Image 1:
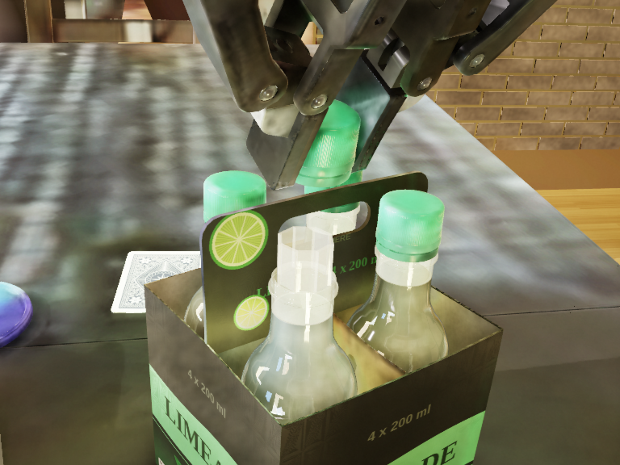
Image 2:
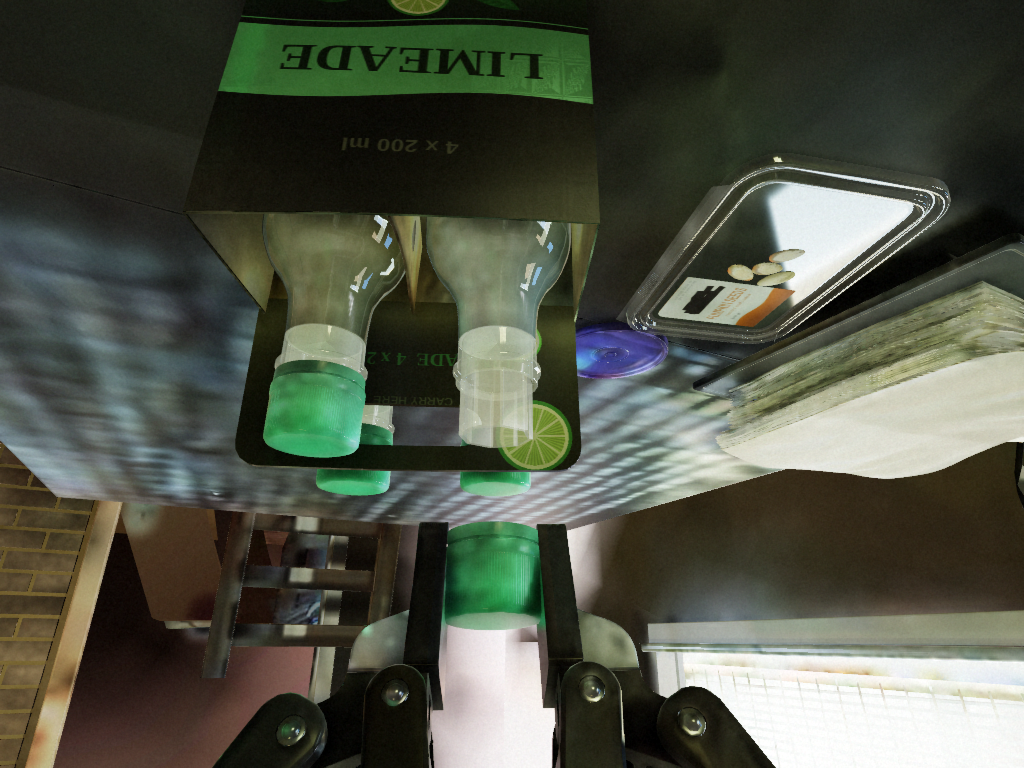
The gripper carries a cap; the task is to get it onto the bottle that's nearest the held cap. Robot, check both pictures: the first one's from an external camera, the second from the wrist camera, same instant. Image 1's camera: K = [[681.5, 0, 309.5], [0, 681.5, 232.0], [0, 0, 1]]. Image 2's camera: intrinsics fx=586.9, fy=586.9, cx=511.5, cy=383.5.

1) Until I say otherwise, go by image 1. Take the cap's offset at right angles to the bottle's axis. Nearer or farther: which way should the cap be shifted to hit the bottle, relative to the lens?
Farther

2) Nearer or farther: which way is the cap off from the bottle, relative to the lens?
Nearer

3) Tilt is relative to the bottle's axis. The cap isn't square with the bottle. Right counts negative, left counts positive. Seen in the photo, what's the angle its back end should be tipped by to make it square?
5°

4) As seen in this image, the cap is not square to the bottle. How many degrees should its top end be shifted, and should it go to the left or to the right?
5 degrees, to the left

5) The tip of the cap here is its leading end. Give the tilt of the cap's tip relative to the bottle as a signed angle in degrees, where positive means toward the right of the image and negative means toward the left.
-5°

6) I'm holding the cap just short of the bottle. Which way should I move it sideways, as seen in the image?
Left.

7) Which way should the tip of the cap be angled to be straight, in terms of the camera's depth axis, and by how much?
Toward the camera, 8°

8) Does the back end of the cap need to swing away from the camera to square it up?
Yes

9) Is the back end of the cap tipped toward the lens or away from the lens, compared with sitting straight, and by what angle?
Toward the lens, 8°
